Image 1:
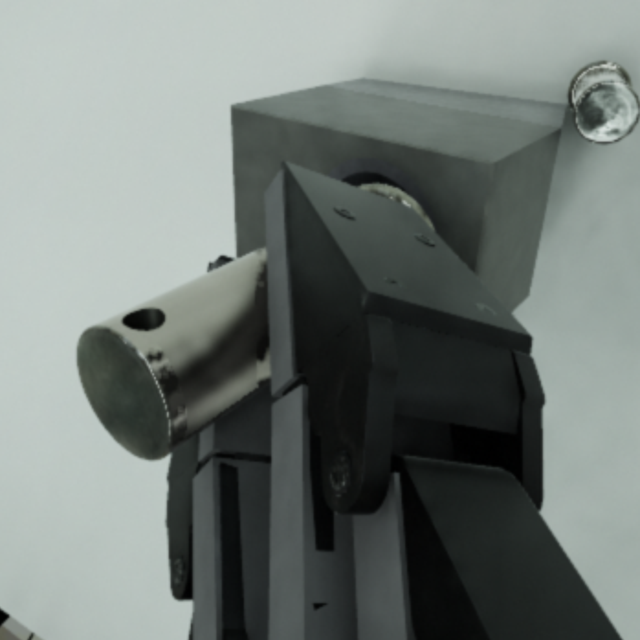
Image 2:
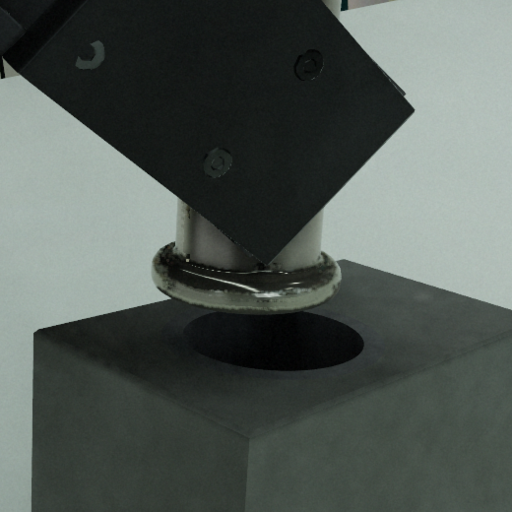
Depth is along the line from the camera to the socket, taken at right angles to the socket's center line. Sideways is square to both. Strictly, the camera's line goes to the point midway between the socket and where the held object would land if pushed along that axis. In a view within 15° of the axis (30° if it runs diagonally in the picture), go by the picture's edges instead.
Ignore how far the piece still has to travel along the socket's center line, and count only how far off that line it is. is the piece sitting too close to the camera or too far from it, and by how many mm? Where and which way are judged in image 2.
too close to the camera, 9.2 mm

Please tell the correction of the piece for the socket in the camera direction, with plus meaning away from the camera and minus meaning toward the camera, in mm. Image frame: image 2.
+9.2 mm

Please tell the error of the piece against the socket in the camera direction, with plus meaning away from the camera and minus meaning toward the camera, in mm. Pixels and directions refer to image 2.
-9.2 mm

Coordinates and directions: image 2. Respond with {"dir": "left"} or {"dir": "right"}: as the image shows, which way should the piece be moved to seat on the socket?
{"dir": "right"}
